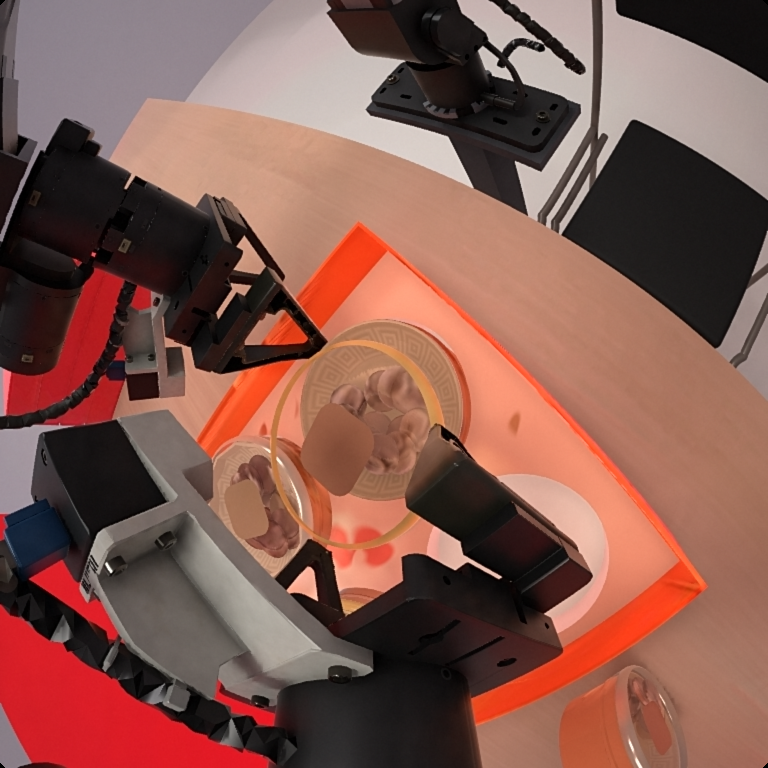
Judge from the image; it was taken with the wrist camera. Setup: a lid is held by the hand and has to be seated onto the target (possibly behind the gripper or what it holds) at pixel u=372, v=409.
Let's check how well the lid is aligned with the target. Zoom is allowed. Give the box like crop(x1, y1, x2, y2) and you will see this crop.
crop(160, 250, 570, 660)
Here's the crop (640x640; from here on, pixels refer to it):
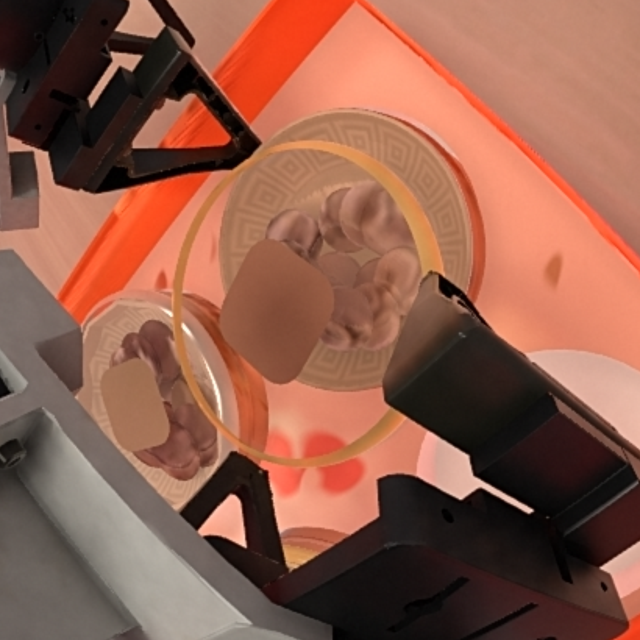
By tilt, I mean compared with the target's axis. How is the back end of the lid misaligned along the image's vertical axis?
Tilted up
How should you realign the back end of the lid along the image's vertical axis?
Tilt it down
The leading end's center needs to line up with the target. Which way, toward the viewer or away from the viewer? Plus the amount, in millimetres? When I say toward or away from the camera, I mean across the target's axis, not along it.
toward, 4 mm
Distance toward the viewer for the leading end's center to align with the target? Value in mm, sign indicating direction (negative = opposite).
+4
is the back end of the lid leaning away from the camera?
yes
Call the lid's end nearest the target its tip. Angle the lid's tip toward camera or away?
away
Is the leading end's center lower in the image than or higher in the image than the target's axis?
lower
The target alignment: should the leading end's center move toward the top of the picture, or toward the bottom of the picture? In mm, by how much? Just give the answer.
up, 19 mm
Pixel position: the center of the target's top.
[330, 249]
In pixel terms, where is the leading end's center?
[303, 303]
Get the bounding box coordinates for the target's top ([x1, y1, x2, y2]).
[219, 108, 471, 390]
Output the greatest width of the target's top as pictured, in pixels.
283 px
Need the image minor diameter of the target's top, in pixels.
252 px
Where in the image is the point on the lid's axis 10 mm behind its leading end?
[286, 302]
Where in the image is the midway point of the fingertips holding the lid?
[334, 386]
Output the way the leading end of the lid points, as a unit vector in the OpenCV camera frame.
[0.52, 0.18, 0.84]
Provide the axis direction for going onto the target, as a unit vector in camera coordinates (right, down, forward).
[0.44, 0.08, 0.89]
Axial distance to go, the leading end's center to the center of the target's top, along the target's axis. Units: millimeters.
16 mm
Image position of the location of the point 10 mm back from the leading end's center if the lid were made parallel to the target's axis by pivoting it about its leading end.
[288, 305]
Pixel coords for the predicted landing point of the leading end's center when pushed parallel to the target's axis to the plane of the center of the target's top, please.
[324, 301]
